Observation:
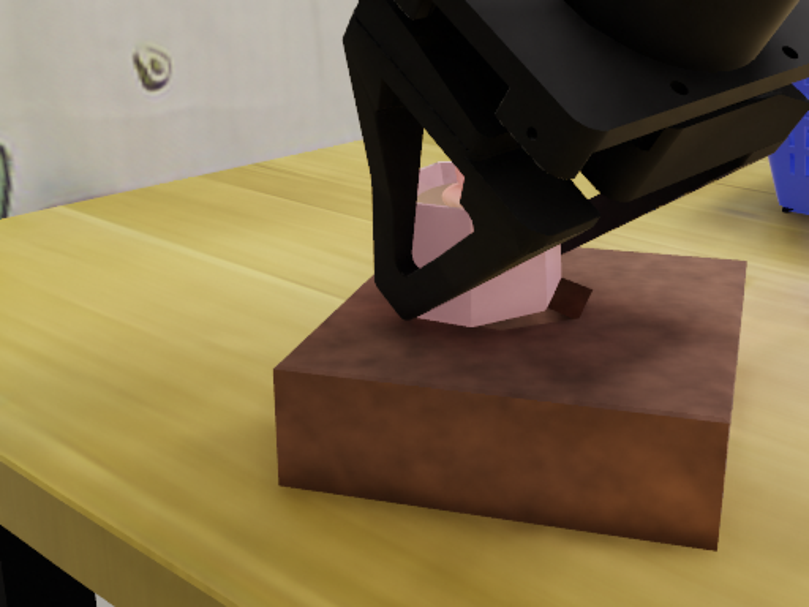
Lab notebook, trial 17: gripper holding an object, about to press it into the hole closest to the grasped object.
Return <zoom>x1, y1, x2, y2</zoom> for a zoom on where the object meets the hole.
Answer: <zoom>290, 90, 680, 480</zoom>
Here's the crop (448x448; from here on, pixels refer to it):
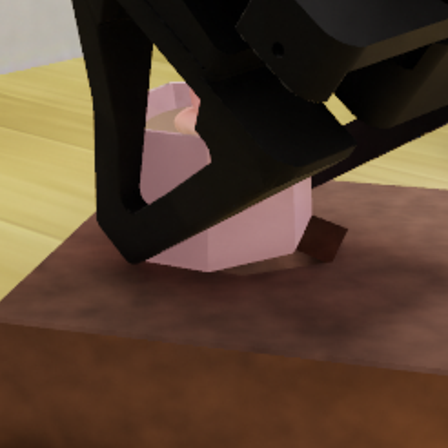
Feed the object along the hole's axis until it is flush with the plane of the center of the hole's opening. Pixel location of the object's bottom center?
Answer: (210, 240)
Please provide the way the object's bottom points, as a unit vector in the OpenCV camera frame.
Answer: [0.06, 0.92, 0.39]
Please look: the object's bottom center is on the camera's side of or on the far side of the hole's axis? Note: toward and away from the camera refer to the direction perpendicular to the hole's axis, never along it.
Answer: camera's side
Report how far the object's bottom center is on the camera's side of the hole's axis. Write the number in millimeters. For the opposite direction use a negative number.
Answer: 4.0
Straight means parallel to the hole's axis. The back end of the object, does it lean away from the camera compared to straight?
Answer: No
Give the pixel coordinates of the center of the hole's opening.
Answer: (239, 235)
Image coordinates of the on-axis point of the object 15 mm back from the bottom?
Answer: (208, 171)
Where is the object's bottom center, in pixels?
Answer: (210, 230)
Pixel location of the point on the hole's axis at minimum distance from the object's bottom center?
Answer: (240, 225)
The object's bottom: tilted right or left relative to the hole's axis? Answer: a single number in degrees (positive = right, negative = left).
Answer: 3
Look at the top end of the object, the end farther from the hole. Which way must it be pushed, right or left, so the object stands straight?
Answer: Right
